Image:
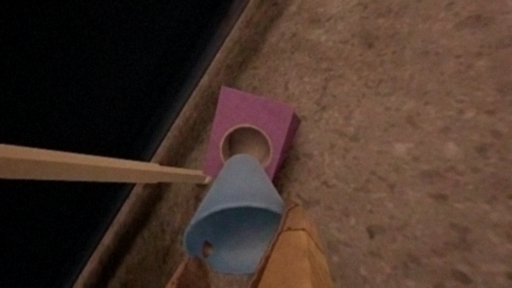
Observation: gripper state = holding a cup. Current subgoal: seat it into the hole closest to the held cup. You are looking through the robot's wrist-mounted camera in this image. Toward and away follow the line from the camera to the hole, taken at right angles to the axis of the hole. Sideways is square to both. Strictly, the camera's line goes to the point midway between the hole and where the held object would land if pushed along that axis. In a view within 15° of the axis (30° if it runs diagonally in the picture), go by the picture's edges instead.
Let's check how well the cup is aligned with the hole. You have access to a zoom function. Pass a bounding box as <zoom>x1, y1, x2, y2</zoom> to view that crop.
<zoom>120, 110, 290, 280</zoom>
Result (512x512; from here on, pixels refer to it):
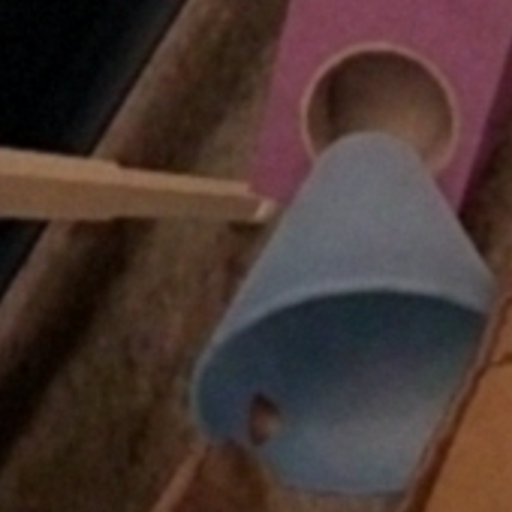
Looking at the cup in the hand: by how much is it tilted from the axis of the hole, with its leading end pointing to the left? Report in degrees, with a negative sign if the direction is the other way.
14
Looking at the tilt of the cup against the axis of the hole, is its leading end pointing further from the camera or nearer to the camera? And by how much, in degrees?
nearer, 13°
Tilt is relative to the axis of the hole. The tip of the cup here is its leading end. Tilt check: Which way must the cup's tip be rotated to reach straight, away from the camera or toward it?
The tip must be rotated 13° away from the camera.
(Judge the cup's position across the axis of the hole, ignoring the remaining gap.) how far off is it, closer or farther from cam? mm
farther, 16 mm
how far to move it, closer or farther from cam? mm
closer, 16 mm
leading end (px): (369,174)
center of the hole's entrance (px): (379,122)
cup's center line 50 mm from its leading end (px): (369,272)
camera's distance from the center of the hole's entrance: 22.2 cm
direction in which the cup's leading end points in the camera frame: [-0.07, -0.48, 0.87]
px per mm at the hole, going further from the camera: 2.3
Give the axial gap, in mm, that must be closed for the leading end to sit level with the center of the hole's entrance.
Can't tell exactly from this far: about 7 to 30 mm. A closer look would help.
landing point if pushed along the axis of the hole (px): (374,161)
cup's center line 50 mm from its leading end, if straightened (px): (345,230)
